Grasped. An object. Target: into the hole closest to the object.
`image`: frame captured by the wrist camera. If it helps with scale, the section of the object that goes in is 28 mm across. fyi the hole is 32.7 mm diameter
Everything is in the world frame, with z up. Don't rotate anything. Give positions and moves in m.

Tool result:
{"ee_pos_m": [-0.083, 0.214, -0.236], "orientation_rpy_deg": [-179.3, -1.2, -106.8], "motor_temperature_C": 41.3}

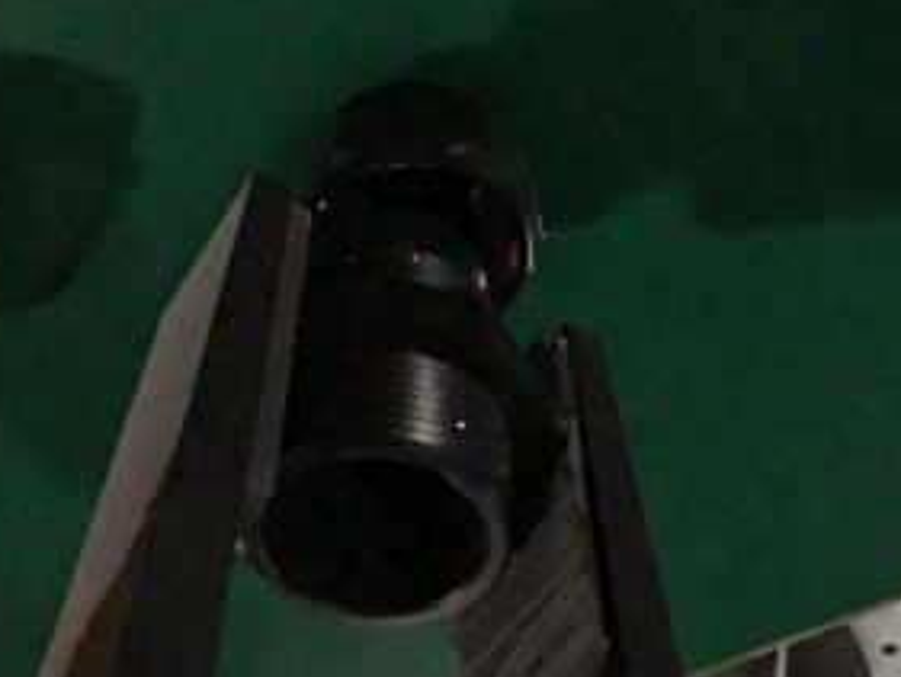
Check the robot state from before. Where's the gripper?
[-0.083, 0.214, -0.236]
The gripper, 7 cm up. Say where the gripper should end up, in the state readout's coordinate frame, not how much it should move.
[-0.083, 0.214, -0.166]
